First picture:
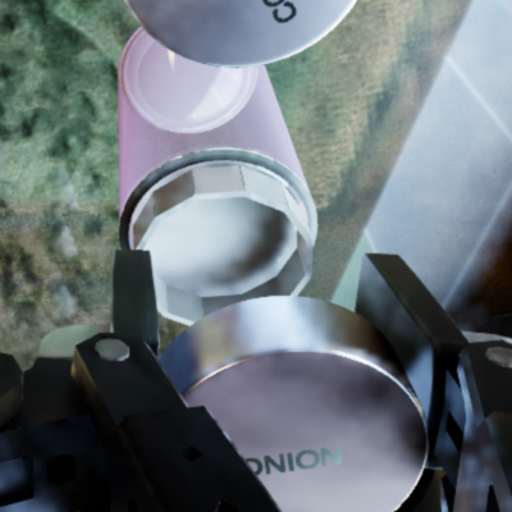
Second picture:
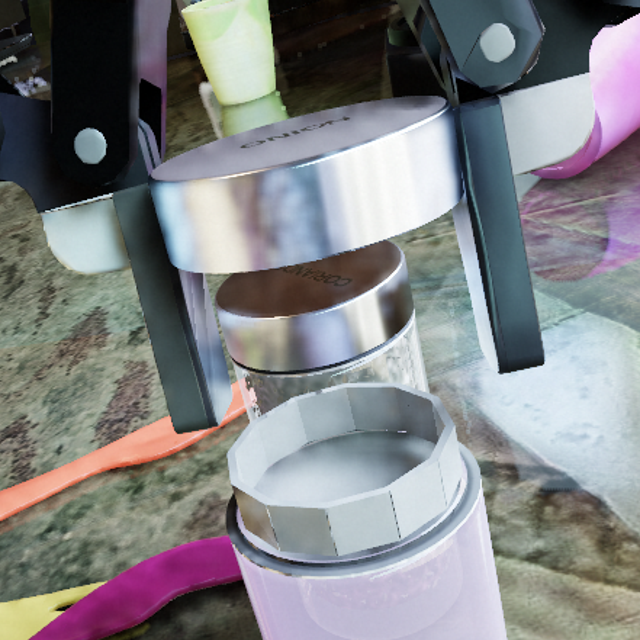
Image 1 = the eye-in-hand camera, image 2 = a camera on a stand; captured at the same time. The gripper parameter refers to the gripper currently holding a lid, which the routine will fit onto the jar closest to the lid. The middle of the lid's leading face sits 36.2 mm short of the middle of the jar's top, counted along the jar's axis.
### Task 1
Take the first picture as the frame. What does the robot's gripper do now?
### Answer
Tilt the lid's rear end 5° away from the camera, pivoting on its leading end. Shift the lid 4 mm left. Then slide it straight on.
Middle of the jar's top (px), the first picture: (223, 264)
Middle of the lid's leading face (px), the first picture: (273, 400)
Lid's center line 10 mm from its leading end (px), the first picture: (285, 447)
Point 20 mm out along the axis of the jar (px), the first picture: (235, 335)
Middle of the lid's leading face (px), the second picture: (313, 222)
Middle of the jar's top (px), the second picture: (336, 439)
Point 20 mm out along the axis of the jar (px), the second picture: (309, 330)
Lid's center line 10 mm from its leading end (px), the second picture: (298, 153)
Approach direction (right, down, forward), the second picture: [0.26, 0.84, 0.47]
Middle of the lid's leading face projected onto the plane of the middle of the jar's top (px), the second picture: (361, 430)
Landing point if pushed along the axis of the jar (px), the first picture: (244, 260)
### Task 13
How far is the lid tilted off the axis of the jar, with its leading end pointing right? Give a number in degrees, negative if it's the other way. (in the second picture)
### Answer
-1
